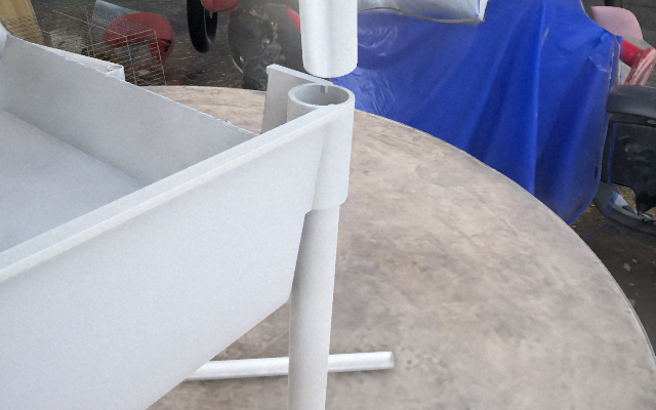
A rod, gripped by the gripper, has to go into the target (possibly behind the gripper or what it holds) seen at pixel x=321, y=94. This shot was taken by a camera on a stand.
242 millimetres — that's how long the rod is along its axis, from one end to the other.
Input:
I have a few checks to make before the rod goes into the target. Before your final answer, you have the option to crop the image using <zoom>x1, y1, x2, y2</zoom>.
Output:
<zoom>270, 10, 390, 130</zoom>
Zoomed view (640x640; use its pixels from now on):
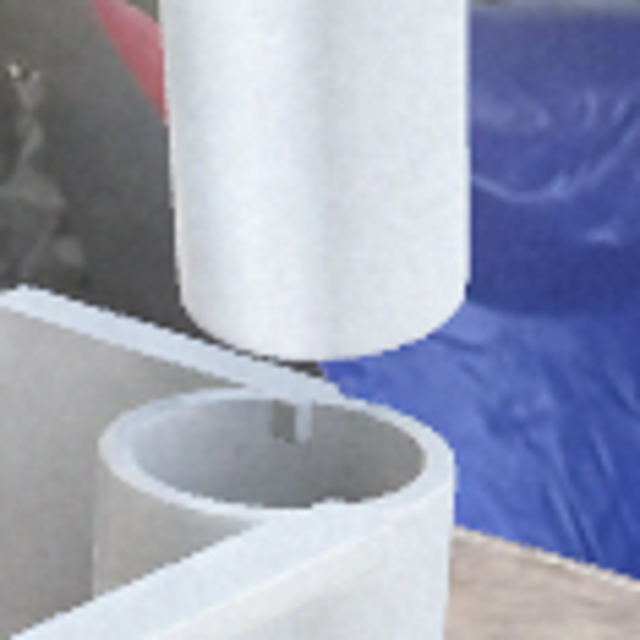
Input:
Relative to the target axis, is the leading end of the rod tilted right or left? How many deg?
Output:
4.8 degrees right
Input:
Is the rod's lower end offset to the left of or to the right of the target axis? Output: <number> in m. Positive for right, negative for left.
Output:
0.0019
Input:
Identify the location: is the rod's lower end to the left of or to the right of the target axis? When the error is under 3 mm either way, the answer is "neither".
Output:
neither
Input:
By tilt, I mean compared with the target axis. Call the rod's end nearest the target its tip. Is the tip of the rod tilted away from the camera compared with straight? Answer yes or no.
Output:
yes
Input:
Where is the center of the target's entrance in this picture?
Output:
(277, 449)
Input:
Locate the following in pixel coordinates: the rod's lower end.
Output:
(323, 288)
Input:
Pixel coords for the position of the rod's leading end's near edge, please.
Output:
(322, 363)
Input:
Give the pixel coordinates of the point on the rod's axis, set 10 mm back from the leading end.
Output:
(316, 101)
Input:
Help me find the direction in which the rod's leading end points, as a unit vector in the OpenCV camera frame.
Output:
[0.03, 0.74, 0.67]
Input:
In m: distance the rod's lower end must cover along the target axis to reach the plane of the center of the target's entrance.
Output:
0.0086 m
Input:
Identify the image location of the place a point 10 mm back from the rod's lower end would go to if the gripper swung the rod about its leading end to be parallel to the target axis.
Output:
(334, 87)
